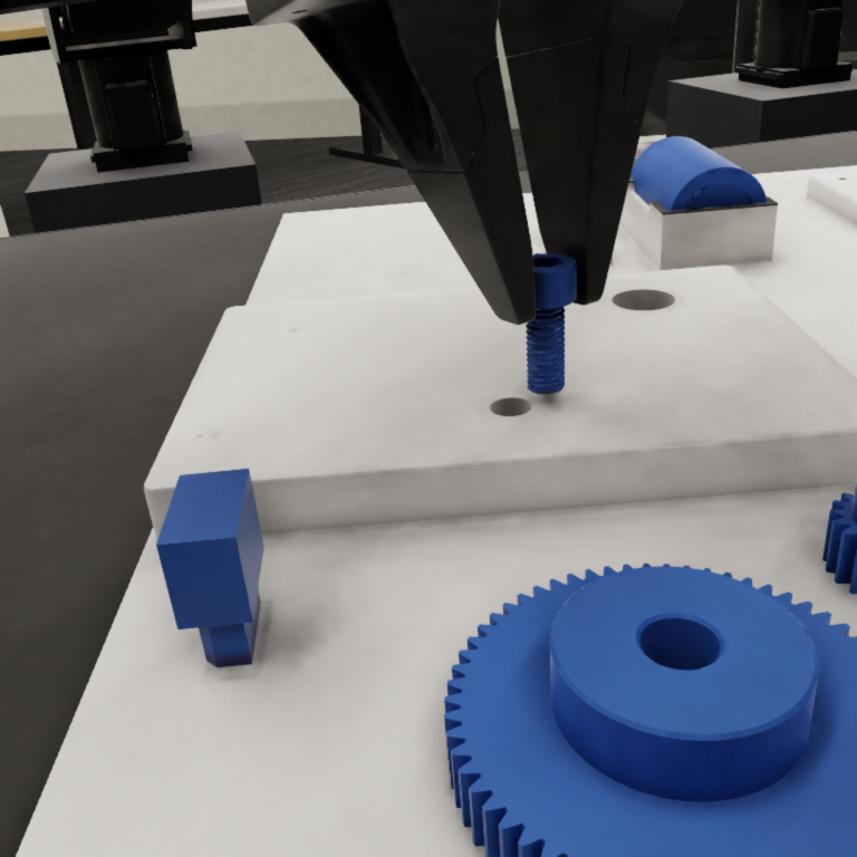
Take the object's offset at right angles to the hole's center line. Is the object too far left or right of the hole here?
right

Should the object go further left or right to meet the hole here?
left

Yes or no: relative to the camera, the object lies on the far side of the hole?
Yes
